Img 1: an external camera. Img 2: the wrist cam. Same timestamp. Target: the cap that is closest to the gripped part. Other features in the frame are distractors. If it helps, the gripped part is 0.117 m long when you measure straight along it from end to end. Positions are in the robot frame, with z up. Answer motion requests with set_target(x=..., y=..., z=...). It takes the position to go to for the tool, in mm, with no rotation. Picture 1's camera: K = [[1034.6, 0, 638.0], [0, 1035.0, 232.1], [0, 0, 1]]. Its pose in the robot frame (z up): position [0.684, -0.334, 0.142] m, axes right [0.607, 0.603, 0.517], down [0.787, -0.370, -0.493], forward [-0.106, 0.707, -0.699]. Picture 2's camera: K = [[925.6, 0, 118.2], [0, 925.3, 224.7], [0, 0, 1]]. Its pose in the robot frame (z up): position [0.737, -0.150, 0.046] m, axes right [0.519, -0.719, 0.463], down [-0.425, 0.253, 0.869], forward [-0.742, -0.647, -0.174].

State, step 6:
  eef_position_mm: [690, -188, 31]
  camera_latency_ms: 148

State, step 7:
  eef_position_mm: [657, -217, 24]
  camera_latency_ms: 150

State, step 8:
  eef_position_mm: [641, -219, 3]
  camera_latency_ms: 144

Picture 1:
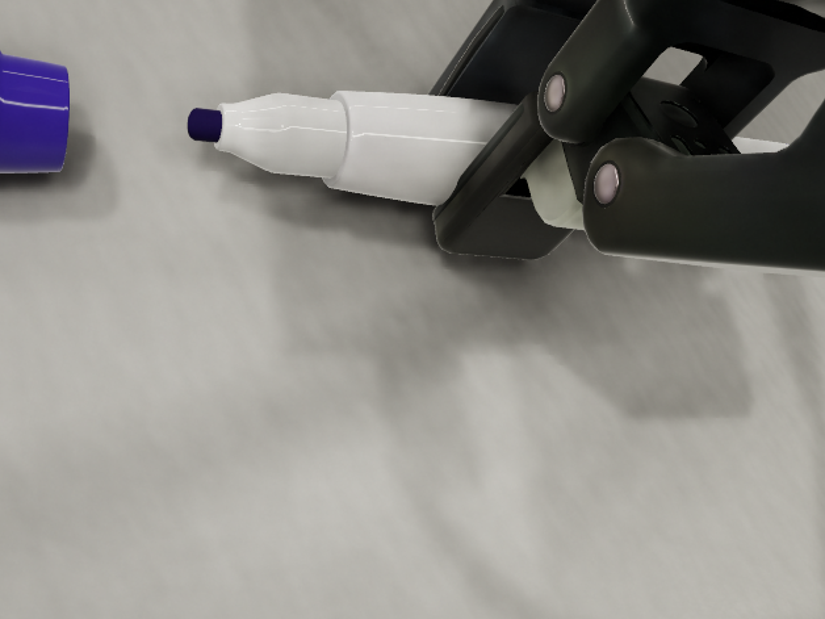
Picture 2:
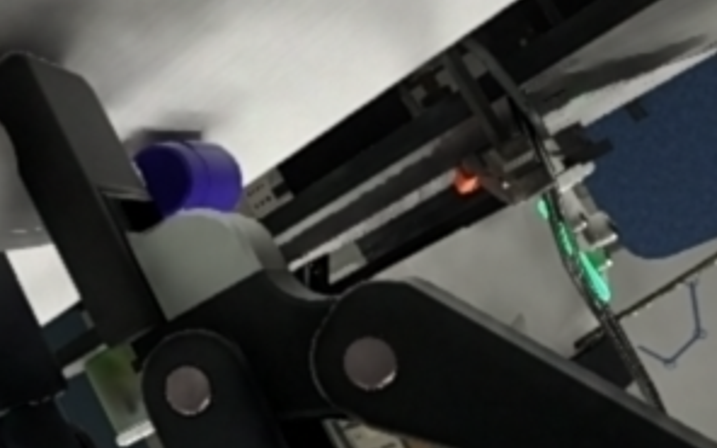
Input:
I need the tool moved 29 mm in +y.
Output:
set_target(x=641, y=-190, z=3)
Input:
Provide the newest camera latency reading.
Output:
144 ms
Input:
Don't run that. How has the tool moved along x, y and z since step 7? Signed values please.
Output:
[-16, -2, -21]
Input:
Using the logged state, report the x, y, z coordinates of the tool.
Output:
[641, -219, 3]
